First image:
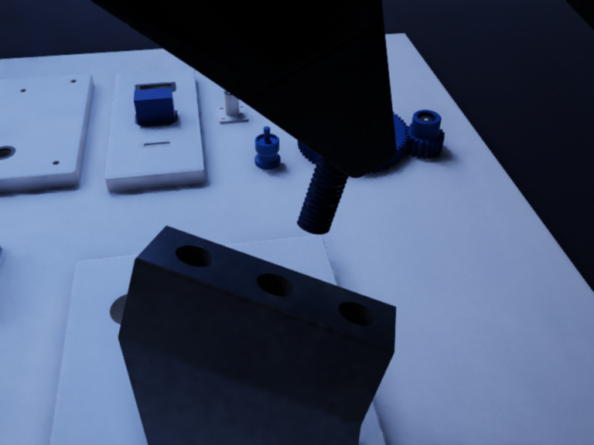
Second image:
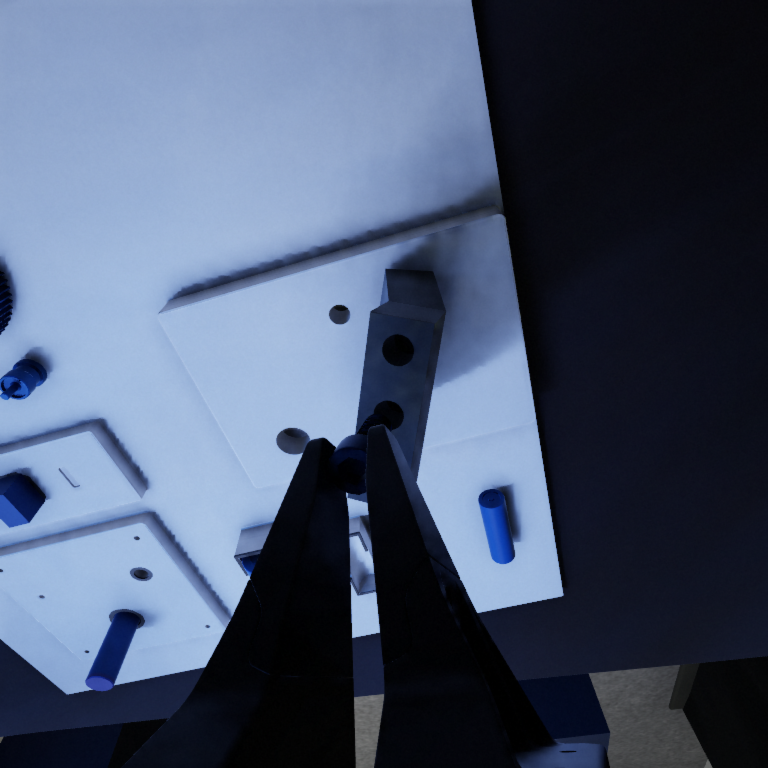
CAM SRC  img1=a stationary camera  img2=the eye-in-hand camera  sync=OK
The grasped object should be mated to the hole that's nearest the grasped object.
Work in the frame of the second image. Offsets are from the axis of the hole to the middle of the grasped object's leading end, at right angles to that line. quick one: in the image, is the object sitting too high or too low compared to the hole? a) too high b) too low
a

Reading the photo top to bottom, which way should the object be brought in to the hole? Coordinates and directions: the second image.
Toward the bottom

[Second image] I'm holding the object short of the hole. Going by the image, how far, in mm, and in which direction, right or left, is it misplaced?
1.7 mm, right

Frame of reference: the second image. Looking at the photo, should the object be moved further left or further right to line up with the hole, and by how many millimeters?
Further left, 1.7 mm

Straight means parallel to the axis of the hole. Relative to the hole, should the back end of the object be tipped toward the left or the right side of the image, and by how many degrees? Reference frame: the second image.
Toward the left side, 3 degrees

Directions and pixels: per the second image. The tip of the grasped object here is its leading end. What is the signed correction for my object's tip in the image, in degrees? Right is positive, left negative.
3°

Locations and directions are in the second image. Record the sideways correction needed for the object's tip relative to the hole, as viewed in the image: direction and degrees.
Right, 3°
